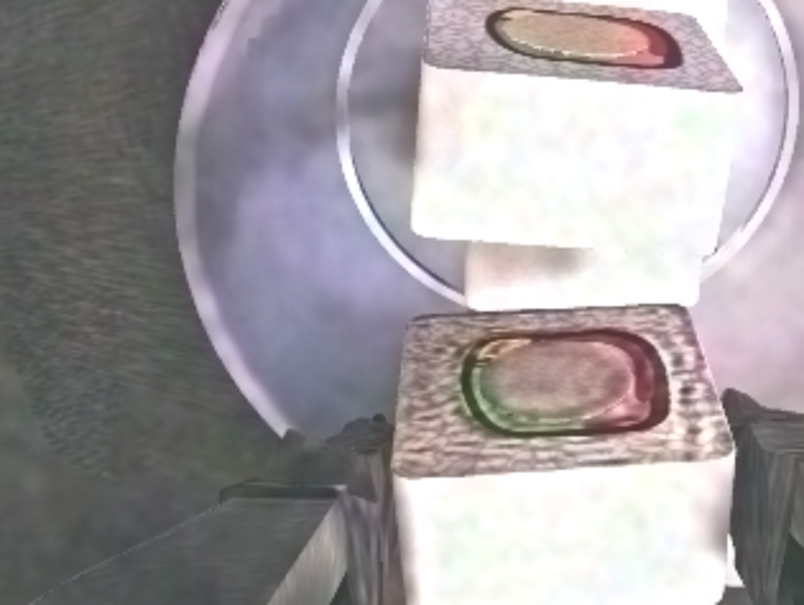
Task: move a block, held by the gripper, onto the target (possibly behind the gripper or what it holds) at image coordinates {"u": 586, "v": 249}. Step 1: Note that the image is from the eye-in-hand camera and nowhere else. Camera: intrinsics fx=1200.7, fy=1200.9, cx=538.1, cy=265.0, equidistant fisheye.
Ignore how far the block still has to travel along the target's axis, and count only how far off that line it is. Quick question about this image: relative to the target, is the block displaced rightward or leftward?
It's displaced leftward.
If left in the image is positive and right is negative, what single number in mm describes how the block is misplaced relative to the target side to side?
+8 mm
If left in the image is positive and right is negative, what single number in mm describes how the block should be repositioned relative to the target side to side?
-8 mm
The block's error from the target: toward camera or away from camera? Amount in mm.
Away from camera, 5 mm.
